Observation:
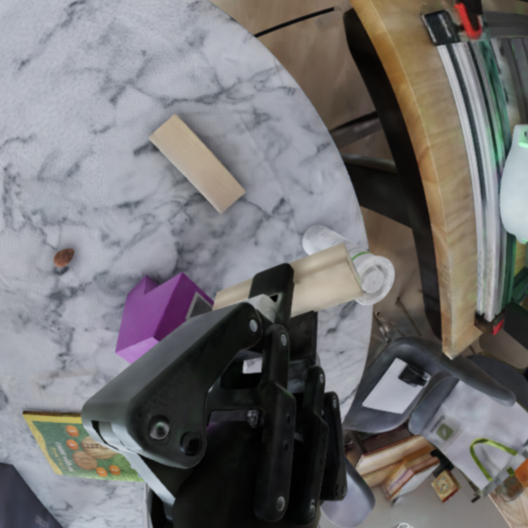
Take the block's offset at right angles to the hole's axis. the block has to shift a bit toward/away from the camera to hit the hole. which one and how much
away, 2.0 mm

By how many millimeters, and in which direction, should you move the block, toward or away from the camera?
2.0 mm away from the camera

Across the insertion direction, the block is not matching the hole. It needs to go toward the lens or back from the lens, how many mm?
Back from the lens, 2.0 mm.

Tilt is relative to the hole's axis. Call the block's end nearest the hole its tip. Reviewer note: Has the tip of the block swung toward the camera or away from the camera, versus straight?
The tip has swung 3.9° toward the camera.
